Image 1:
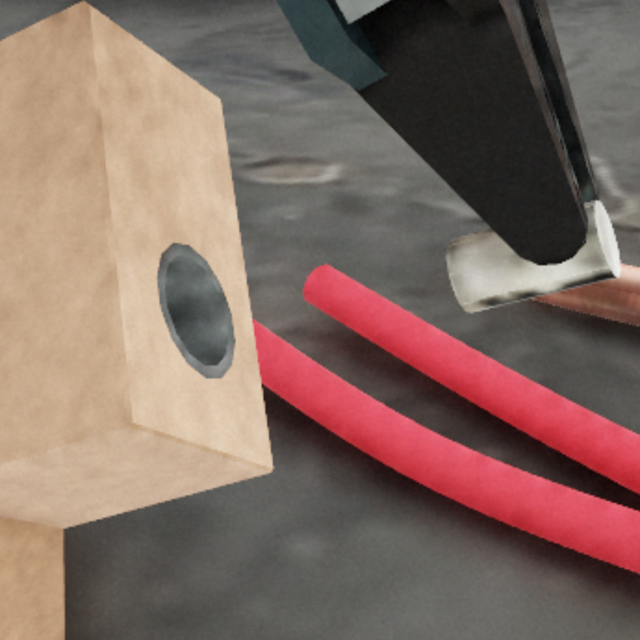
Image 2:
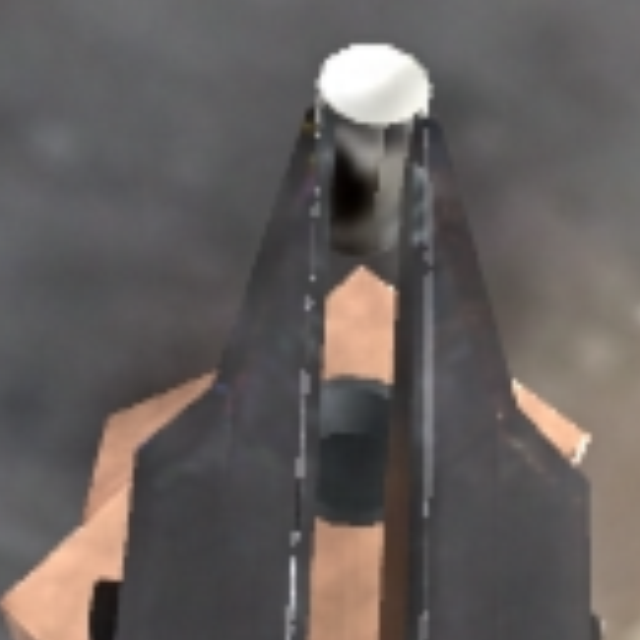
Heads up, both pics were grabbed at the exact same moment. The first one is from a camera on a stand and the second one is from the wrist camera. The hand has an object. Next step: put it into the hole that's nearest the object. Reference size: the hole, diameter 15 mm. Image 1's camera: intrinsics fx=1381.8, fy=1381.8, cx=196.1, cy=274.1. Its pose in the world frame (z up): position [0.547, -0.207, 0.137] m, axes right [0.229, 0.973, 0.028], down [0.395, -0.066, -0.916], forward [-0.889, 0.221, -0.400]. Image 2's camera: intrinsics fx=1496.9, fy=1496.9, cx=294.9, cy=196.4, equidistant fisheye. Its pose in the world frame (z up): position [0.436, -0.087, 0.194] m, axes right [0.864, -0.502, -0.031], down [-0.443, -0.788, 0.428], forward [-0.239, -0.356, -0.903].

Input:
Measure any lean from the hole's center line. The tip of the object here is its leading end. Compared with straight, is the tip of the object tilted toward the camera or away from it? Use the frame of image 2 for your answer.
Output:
The tip is tilted 3° toward the camera.

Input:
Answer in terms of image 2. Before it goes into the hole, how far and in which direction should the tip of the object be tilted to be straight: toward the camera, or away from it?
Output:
3° away from the camera

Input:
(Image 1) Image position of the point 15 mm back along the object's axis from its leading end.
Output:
(584, 244)

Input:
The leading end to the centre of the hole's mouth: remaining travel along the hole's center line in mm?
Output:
33.1 mm

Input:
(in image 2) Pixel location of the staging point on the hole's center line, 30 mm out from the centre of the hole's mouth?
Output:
(374, 301)

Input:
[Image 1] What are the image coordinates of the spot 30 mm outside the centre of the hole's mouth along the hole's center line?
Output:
(410, 237)

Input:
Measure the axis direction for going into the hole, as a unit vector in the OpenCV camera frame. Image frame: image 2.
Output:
[-0.03, 0.59, 0.81]

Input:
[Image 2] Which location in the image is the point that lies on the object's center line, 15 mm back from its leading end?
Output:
(372, 105)

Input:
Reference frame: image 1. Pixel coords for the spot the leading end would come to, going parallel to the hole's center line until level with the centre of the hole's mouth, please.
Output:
(225, 351)

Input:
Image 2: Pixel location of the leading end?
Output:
(357, 217)

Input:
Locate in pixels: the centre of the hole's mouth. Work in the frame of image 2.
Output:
(354, 449)

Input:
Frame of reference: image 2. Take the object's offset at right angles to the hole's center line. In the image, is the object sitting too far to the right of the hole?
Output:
No

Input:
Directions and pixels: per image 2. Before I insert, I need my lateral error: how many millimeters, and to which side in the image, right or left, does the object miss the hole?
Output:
2.5 mm, left

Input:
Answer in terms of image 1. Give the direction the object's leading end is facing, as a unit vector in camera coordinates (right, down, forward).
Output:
[-0.86, 0.24, 0.46]

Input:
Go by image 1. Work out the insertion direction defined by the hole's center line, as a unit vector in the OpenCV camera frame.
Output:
[-0.84, 0.30, 0.45]

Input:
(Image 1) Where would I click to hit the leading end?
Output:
(460, 276)

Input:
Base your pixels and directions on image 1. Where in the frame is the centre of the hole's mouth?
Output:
(197, 310)

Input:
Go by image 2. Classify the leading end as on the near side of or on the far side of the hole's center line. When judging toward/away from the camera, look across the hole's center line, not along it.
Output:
far side

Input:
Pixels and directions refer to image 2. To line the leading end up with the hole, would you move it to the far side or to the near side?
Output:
near side

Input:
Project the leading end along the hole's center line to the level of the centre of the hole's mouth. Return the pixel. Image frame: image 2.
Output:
(338, 391)
